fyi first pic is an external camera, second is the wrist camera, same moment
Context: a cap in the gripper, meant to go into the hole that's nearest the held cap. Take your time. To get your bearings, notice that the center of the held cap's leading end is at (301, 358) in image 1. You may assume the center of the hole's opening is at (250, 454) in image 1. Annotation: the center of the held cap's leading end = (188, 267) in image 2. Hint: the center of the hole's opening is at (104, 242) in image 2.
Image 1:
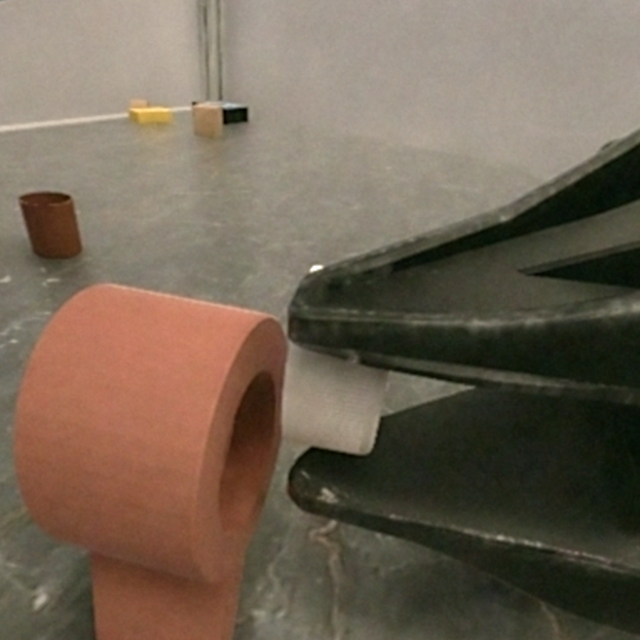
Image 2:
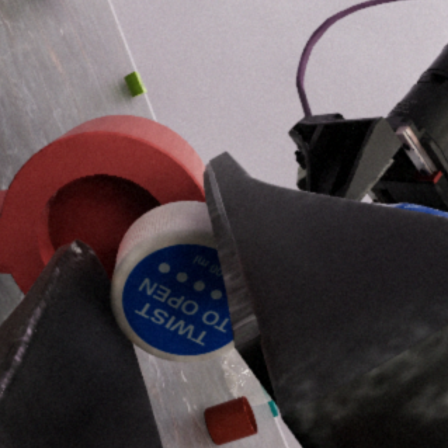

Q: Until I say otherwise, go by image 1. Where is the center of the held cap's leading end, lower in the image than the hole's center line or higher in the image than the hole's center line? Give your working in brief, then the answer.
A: Leading end at (301, 358), hole at (250, 454)
Gap along the axis ≈ 6.0 mm
Pushed straight in, it lands at (270, 351)
Its miss has a component of 104.4 px toward the top of the picture
Scale that way ≈ 5.44 px/mm
Offset = 104.4 / 5.44 = 19.2 mm
Answer: higher
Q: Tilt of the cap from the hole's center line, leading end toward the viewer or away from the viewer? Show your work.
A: Leading end at (301, 358)
10 mm back along its center line: (356, 367)
If it were straight, that would be at (355, 369)
The difference has a component of 0.5 px away from the viewer
At about 0.81 px/mm, that's 0.5 / 0.81 = 0.6 mm
Its tail end leans asin(0.6 / 10) = 3° that way, so its leading end points toward the viewer
Answer: toward
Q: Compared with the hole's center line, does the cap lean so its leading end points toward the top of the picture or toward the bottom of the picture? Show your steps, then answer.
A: Leading end at (301, 358)
10 mm back along its center line: (356, 367)
If it were straight, that would be at (355, 369)
The difference has a component of 1.8 px toward the top of the picture
At about 5.8 px/mm, that's 1.8 / 5.8 = 0.3 mm
Its tail end leans asin(0.3 / 10) = 2° that way, so its leading end points toward the bottom of the picture
Answer: down
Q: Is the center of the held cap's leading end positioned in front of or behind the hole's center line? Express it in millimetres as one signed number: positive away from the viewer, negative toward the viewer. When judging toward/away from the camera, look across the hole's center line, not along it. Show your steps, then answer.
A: Image 1: leading end at (301, 358), hole at (250, 454)
Image 2: leading end at (188, 267), hole at (104, 242)
Let g be the gap along the axis, d the offset away from image 1's camera, and s the offset downward in image 1
s ≈ -19.2 mm
In image 1 it looks 5.1 mm out along the axis: 0.97 g + 0.26 d + 0.03 s = 5.1
In image 2 it looks -2.8 mm out along the axis: 0.38 g + 0.89 d + 0.23 s = -2.8
Solving: g = 6.1 mm, d = -0.8 mm
Answer: -0.8
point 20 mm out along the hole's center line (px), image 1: (352, 478)
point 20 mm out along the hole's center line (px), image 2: (87, 277)
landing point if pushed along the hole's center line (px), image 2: (188, 257)
